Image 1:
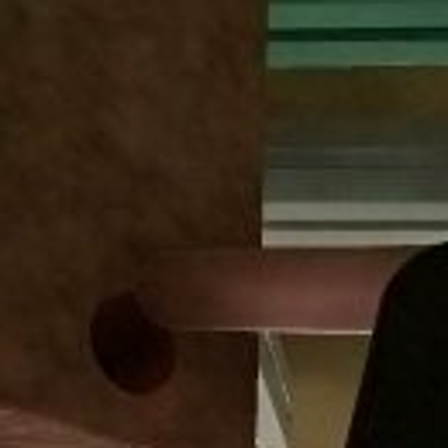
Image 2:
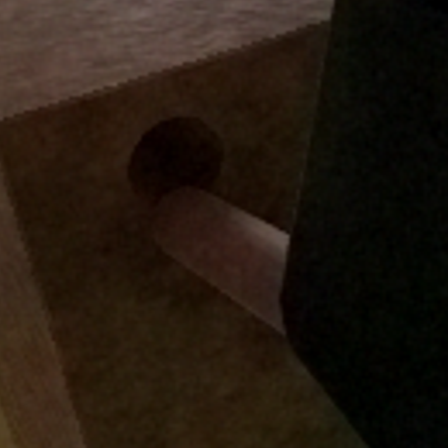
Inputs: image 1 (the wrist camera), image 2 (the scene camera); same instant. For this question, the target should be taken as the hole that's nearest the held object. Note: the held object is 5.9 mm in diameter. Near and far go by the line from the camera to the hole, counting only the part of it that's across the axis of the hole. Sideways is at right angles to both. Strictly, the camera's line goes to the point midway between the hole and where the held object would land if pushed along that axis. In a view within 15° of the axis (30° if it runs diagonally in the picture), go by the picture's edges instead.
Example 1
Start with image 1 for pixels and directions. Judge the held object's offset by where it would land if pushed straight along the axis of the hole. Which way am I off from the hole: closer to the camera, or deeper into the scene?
Deeper into the scene.
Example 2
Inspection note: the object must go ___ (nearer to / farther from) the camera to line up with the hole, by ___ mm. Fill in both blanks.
Nearer to, 3.3 mm
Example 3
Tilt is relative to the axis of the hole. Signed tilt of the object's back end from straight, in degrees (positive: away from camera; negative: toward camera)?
-8.4°
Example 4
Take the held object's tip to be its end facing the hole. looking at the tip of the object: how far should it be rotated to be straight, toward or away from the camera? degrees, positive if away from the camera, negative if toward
-8.4°
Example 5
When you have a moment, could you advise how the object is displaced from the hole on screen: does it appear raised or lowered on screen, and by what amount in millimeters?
Raised, 3.0 mm
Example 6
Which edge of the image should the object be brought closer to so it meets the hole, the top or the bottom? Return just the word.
bottom
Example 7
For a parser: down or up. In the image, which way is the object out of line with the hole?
up
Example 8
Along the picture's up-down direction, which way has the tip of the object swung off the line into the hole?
Upward
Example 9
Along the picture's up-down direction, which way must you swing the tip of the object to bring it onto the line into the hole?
Downward
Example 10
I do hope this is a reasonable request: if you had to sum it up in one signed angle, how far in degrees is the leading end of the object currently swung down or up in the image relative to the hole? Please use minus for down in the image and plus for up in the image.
+14.2°
